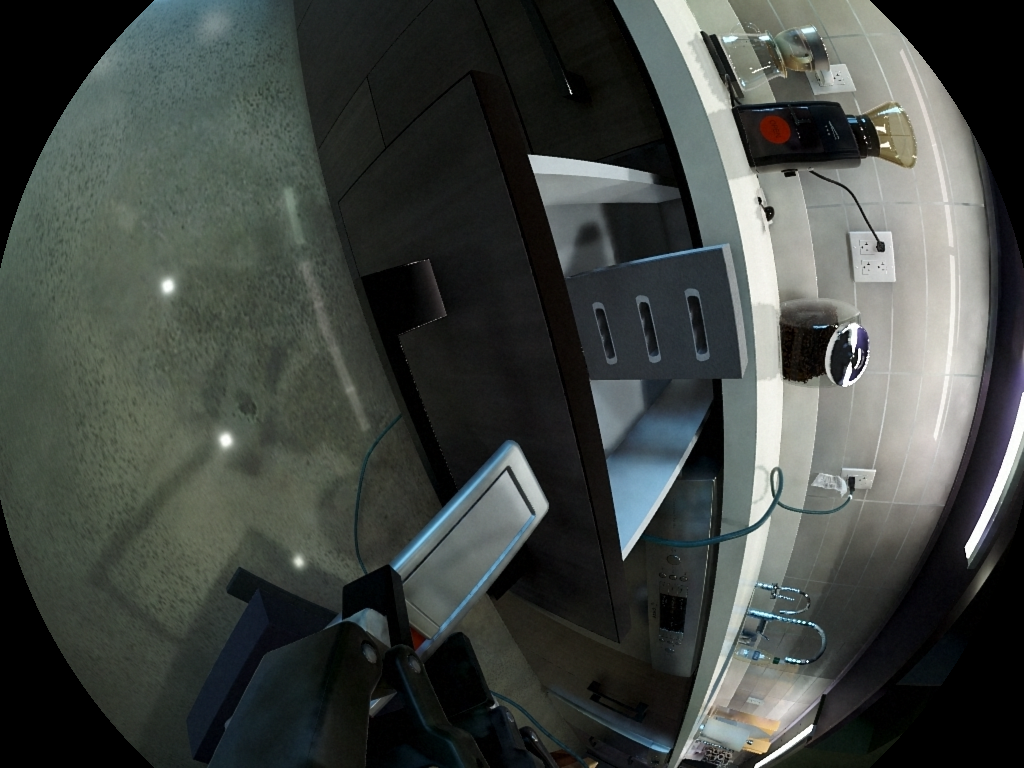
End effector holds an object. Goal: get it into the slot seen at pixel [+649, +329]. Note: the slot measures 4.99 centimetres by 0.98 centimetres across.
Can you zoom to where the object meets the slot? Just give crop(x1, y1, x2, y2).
crop(410, 250, 850, 690)
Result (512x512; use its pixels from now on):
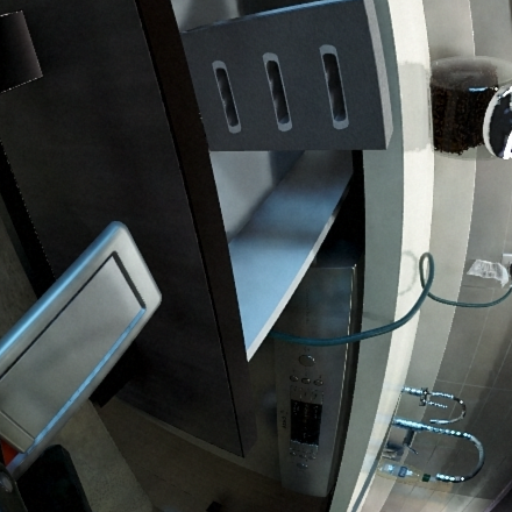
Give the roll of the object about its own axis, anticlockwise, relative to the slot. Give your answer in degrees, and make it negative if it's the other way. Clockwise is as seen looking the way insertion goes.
0
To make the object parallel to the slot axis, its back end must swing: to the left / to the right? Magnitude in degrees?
left, 5°
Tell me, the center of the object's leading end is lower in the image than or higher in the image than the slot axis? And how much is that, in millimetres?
lower, 5 mm
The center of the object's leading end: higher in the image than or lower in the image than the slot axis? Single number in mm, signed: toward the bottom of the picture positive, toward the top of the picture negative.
5
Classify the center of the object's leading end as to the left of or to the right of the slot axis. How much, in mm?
right, 19 mm
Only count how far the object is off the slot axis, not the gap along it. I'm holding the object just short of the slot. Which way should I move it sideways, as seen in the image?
Left.
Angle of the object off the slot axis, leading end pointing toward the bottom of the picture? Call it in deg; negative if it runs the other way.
-7
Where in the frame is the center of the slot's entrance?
[278, 92]
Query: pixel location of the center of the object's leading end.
[142, 259]
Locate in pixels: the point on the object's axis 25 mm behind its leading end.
[106, 303]
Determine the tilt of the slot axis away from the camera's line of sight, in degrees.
28°
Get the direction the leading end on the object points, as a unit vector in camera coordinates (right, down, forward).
[0.58, -0.55, 0.61]
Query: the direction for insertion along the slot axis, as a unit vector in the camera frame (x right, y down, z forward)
[0.65, -0.42, 0.63]
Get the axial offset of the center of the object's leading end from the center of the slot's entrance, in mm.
188 mm
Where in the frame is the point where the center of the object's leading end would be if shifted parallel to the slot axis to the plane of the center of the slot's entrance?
[299, 107]
